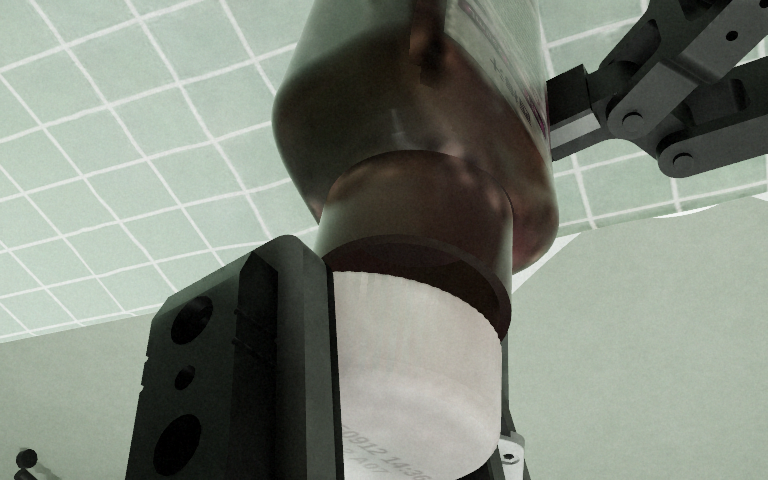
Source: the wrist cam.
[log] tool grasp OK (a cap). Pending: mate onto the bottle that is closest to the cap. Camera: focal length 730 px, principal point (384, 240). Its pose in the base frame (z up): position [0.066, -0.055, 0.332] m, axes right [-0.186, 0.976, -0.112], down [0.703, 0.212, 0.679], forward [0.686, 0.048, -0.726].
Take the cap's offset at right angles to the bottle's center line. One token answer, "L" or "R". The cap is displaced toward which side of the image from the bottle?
L

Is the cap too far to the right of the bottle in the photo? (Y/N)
N

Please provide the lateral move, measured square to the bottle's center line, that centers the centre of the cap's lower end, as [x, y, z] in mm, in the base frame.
[-1.1, 5.0, 0.0]

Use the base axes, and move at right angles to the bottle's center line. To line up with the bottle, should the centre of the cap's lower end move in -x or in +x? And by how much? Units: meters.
0.0011 m -x

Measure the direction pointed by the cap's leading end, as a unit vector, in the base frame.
[-0.16, -0.05, -0.99]

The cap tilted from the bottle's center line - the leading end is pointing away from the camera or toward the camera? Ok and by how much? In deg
9° toward

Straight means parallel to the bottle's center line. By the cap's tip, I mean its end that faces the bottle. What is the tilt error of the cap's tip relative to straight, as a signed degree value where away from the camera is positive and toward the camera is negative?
-9°

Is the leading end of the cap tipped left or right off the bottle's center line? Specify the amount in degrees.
2° left

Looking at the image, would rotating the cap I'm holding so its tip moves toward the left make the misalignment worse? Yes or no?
Yes

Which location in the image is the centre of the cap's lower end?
(367, 346)

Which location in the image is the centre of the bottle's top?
(404, 312)

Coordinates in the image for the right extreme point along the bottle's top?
(510, 327)

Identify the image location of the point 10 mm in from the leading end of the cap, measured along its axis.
(360, 405)

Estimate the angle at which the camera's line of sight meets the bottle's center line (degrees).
49

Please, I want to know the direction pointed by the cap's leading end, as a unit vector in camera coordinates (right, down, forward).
[0.09, -0.79, 0.60]

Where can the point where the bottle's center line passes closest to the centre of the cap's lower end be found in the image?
(400, 348)

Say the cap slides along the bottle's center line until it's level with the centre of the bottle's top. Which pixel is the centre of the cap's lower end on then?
(373, 310)
